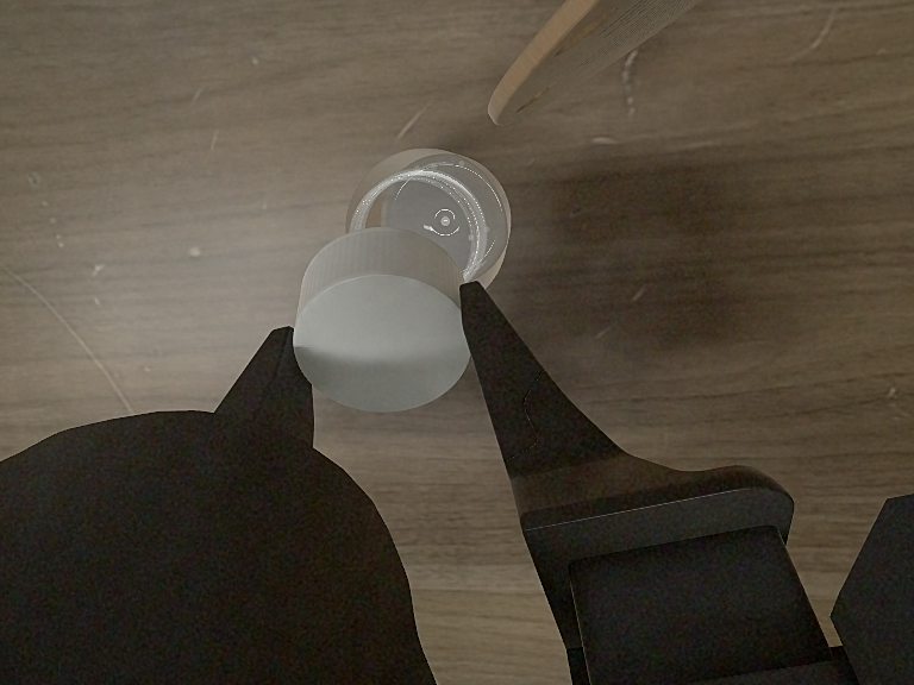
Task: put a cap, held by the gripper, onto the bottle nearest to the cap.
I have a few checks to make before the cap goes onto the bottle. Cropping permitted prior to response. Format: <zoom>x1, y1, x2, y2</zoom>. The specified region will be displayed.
<zoom>220, 70, 580, 430</zoom>
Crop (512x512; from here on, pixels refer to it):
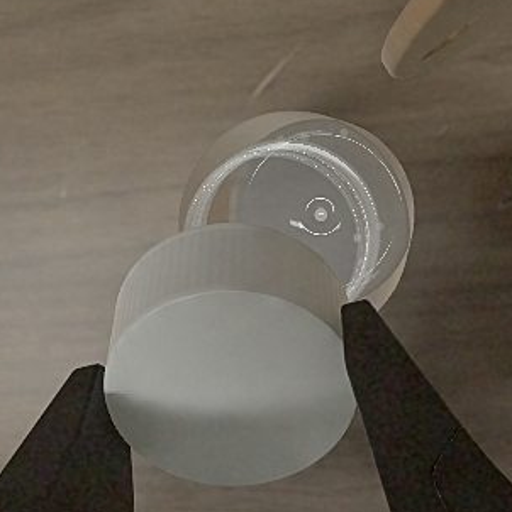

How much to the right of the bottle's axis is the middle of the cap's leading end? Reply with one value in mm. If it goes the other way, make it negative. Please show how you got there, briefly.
Leading end at (234, 325), bottle at (272, 243)
Gap along the axis ≈ 13.3 mm
Pushed straight on, it lands at (249, 311)
Its miss has a component of 24.2 px to the left
Scale that way ≈ 5.88 px/mm
Offset = 24.2 / 5.88 = 4.1 mm
Answer: -4.1

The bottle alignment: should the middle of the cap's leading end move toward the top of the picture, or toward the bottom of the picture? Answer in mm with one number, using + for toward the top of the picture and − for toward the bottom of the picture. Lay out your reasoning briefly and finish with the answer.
Leading end at (234, 325), bottle at (272, 243)
Gap along the axis ≈ 13.3 mm
Pushed straight on, it lands at (249, 311)
Its miss has a component of 68.1 px toward the bottom of the picture
Scale that way ≈ 5.91 px/mm
Offset = 68.1 / 5.91 = 11.5 mm
Answer: 11.5

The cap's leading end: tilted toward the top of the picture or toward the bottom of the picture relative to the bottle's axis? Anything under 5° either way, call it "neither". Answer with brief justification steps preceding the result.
Leading end at (234, 325)
10 mm back along its center line: (233, 363)
If it were straight, that would be at (221, 336)
The difference has a component of 27.9 px toward the bottom of the picture
At about 6.61 px/mm, that's 27.9 / 6.61 = 4.2 mm
Its tail end leans asin(4.2 / 10) = 25° that way, so its leading end points toward the top of the picture
Answer: up

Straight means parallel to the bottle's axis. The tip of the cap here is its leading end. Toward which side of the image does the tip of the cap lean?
Left

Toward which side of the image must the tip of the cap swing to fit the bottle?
Right

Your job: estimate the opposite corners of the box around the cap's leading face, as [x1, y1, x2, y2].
[116, 221, 350, 414]

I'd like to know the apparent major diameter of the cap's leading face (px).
235 px

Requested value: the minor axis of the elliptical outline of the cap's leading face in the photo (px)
191 px

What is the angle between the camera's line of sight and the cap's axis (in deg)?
35°

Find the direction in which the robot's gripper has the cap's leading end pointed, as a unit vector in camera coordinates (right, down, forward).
[-0.07, -0.62, 0.78]
